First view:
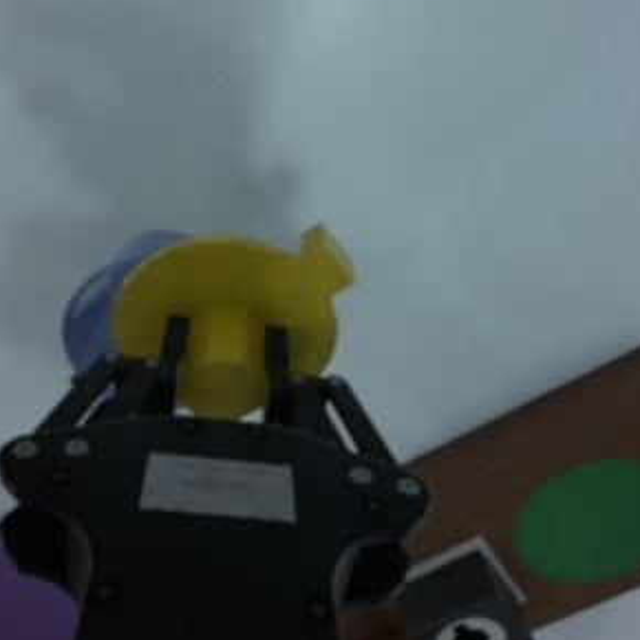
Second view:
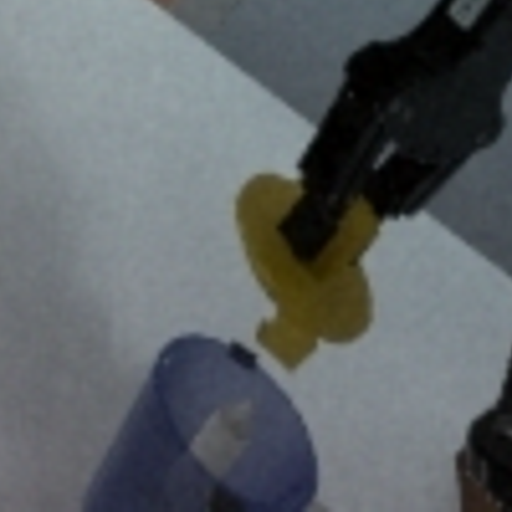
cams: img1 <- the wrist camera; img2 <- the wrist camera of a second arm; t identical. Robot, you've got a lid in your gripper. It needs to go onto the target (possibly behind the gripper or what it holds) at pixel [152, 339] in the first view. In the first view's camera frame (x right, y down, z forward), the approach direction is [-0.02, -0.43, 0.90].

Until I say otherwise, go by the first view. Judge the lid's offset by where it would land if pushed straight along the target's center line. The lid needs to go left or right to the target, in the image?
Left
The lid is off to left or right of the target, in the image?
Right
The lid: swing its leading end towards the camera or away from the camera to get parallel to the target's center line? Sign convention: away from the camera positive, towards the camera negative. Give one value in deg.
10
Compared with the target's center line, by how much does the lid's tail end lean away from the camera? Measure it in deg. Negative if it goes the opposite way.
10
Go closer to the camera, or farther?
Farther.
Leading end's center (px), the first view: (227, 309)
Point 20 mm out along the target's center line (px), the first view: (145, 370)
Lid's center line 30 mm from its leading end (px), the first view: (221, 377)
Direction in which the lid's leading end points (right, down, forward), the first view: [0.01, -0.59, 0.81]
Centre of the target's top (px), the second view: (238, 417)
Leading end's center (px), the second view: (285, 272)
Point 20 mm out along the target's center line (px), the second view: (277, 367)
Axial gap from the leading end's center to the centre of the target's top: 28.5 mm
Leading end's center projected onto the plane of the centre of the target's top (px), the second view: (237, 334)
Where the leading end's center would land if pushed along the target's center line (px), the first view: (229, 270)
